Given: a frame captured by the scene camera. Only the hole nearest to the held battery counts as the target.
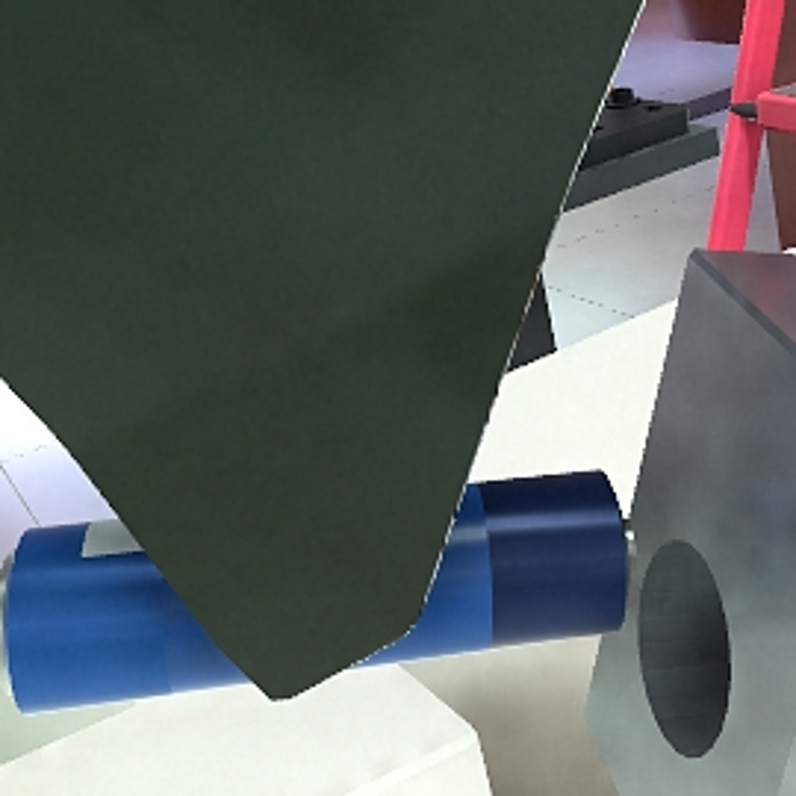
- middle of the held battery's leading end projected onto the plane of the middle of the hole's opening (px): (655, 545)

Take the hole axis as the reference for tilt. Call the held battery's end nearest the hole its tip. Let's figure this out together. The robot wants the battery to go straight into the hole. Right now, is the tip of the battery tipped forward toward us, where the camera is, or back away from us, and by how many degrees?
Forward toward us, 11 degrees.
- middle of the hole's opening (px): (681, 646)
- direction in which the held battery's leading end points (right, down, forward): [0.96, -0.04, 0.26]
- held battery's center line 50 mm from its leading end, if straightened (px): (0, 585)

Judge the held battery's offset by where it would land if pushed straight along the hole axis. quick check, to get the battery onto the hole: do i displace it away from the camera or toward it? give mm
toward the camera, 4 mm

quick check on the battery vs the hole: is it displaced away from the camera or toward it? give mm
away from the camera, 4 mm
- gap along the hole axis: 3 mm
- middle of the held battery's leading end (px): (628, 547)
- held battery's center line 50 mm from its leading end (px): (16, 621)
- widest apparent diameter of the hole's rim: 220 px
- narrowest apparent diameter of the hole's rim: 91 px
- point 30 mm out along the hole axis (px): (327, 681)
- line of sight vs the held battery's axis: 77°
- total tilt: 12°
